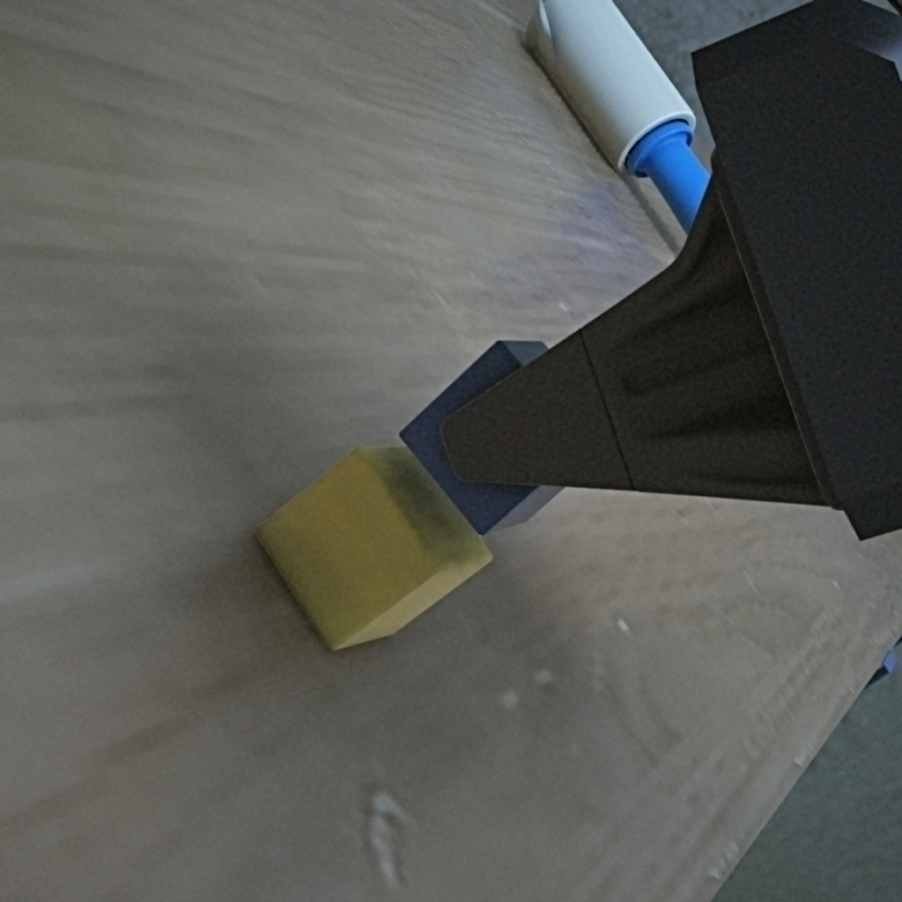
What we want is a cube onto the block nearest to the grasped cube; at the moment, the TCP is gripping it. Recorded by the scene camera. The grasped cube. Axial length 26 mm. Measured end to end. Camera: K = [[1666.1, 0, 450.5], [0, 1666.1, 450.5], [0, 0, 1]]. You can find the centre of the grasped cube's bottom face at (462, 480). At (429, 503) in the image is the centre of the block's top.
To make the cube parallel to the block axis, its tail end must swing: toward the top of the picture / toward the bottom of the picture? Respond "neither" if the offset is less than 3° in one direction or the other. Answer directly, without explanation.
down
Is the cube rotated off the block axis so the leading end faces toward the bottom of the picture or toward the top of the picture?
down
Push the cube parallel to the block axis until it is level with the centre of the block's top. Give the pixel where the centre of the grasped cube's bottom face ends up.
(431, 504)
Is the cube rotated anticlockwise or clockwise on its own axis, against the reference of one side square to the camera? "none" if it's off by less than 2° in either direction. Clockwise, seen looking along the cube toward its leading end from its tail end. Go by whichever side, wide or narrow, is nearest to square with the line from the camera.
clockwise
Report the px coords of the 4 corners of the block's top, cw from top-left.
(357, 444), (419, 442), (496, 558), (439, 570)
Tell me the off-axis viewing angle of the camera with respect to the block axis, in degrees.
69
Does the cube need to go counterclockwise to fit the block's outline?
No
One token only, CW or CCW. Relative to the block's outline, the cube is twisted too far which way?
CCW
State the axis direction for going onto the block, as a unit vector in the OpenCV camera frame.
[-0.74, 0.58, 0.32]
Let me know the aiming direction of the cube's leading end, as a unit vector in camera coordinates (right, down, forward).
[-0.70, 0.65, 0.30]
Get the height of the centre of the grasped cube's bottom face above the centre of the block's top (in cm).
0.76
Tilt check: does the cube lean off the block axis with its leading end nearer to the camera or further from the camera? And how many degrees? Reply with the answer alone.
1° nearer
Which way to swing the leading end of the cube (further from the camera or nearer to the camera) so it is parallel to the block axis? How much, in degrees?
1° further
